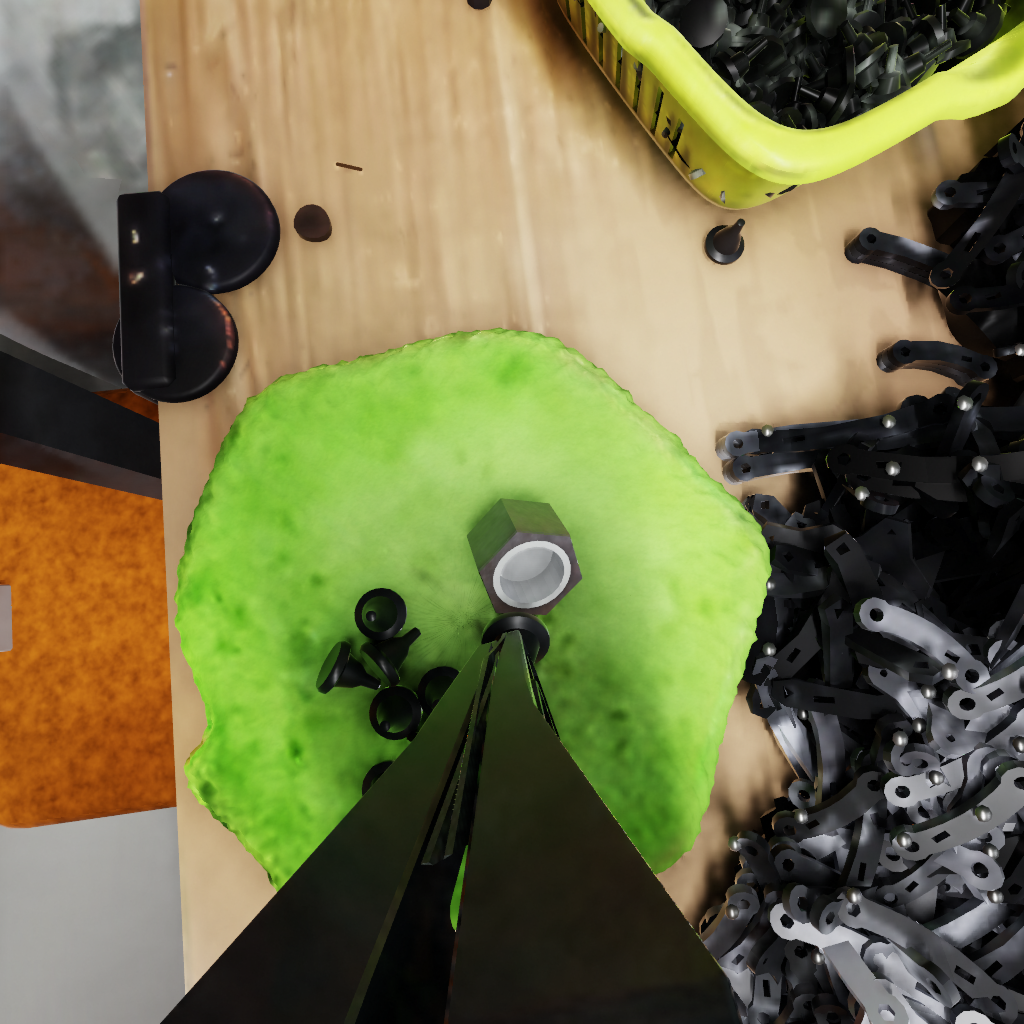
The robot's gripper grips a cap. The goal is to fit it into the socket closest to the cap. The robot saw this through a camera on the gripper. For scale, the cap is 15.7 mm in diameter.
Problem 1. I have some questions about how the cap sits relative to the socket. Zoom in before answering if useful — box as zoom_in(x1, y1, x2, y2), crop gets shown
zoom_in(380, 470, 600, 690)
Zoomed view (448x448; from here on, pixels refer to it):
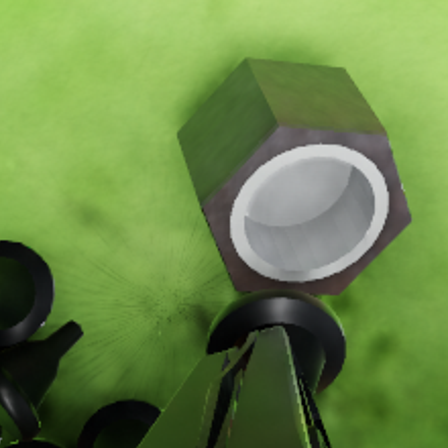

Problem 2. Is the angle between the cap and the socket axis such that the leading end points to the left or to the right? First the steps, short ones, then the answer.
Leading end at [275, 337]
10 mm back along its center line: [279, 400]
If it were straight, that would be at [297, 398]
The difference has a component of 16.5 px to the left
At about 9.39 px/mm, that's 16.5 / 9.39 = 1.8 mm
Its tail end leans asin(1.8 / 10) = 10° that way, so its leading end points to the right
Final answer: Right

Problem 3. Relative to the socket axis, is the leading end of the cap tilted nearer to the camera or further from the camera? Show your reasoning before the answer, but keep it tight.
Leading end at [275, 337]
10 mm back along its center line: [279, 400]
If it were straight, that would be at [297, 398]
The difference has a component of 4.2 px nearer to the camera
At about 6.79 px/mm, that's 4.2 / 6.79 = 0.6 mm
Its tail end leans asin(0.6 / 10) = 3° that way, so its leading end points further from the camera
Final answer: Further

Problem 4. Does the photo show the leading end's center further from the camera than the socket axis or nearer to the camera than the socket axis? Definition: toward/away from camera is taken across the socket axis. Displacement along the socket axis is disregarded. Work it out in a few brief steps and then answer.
Leading end at [275, 337], socket at [310, 215]
Gap along the axis ≈ 17.2 mm
Pushed straight in, it lands at [243, 250]
Its miss has a component of 6.1 px further from the camera
Scale that way ≈ 6.23 px/mm
Offset = 6.1 / 6.23 = 1.0 mm
Final answer: Further

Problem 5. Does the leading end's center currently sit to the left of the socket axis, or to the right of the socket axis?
Left

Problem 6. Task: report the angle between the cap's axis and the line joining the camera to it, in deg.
41°

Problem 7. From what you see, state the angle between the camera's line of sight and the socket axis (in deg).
38°

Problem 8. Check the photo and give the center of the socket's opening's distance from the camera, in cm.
14.4 cm

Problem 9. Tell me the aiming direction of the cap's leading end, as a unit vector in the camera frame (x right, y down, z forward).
[-0.05, -0.47, 0.88]

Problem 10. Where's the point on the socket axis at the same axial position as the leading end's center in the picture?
[350, 298]
